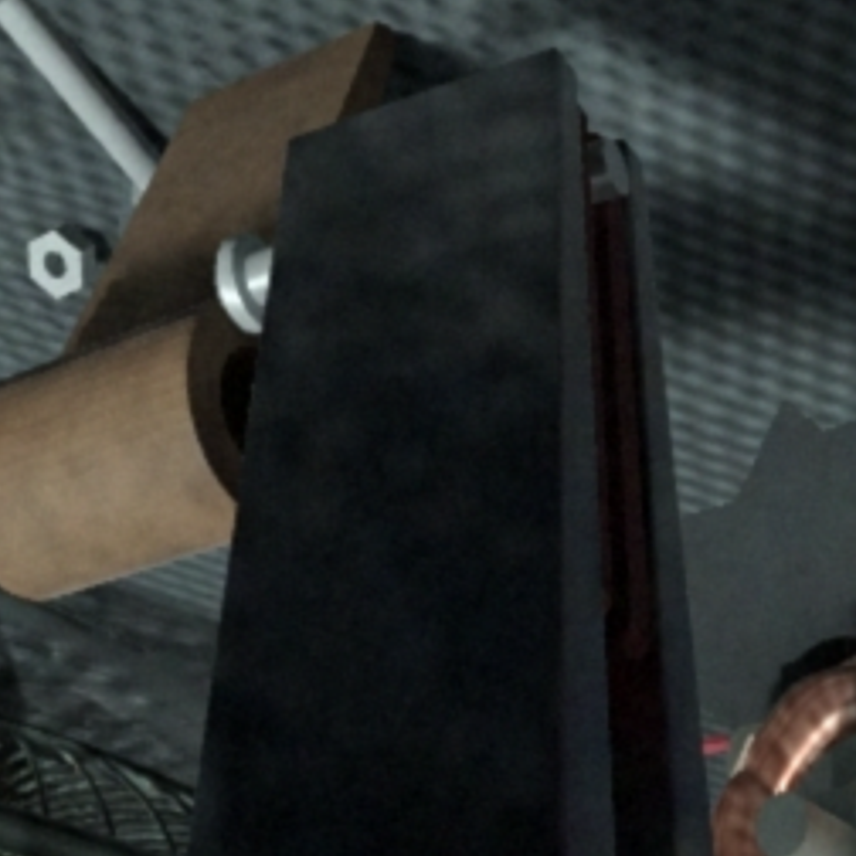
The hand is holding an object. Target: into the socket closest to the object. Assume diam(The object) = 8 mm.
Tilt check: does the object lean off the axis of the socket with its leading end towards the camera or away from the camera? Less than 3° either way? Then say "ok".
Towards
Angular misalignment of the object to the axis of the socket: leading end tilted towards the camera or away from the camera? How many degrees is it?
6.3° towards
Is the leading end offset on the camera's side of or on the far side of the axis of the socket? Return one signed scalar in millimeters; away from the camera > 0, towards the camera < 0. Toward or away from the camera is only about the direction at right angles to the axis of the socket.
-2.5
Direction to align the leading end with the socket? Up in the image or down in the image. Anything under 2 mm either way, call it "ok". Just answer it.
Down
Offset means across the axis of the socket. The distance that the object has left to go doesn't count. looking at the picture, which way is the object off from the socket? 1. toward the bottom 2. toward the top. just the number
2
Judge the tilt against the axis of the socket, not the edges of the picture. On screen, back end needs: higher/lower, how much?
Higher, 2.6°
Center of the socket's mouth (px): [259, 407]
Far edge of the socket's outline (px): [291, 393]
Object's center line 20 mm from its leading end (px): [443, 220]
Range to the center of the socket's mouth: 17.5 cm
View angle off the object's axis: 61.2°
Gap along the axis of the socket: 2.8 mm
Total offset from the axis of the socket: 10.1 mm
